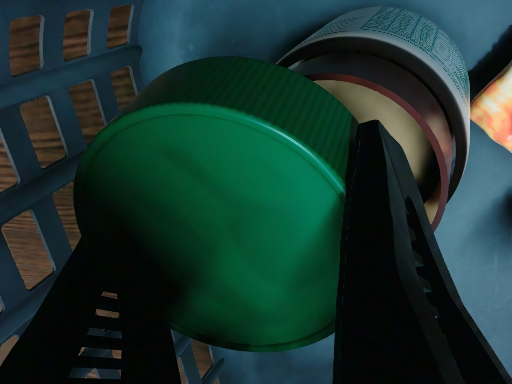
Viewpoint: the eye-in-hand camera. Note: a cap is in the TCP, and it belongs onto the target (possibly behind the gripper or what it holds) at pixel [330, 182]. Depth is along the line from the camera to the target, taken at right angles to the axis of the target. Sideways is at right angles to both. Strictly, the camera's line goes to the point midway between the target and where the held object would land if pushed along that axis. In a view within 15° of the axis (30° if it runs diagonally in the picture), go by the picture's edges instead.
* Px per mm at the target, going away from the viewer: 3.3
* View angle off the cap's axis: 38 degrees
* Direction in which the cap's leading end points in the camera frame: [0.27, -0.56, 0.79]
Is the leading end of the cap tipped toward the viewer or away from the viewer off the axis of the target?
Toward
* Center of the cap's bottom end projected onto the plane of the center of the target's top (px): [266, 161]
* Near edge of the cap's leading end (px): [311, 79]
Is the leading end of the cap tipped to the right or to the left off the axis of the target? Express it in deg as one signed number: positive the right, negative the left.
-7
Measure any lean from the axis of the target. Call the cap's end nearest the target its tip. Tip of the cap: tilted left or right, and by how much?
Left by 7°
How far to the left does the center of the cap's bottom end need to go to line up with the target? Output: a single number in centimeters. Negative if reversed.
-1.74
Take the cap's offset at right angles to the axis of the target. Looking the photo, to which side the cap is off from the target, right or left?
Left
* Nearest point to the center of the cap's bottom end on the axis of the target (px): [314, 212]
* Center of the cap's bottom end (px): [244, 188]
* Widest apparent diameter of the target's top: 226 px
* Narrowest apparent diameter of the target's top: 195 px
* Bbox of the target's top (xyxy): [229, 75, 447, 274]
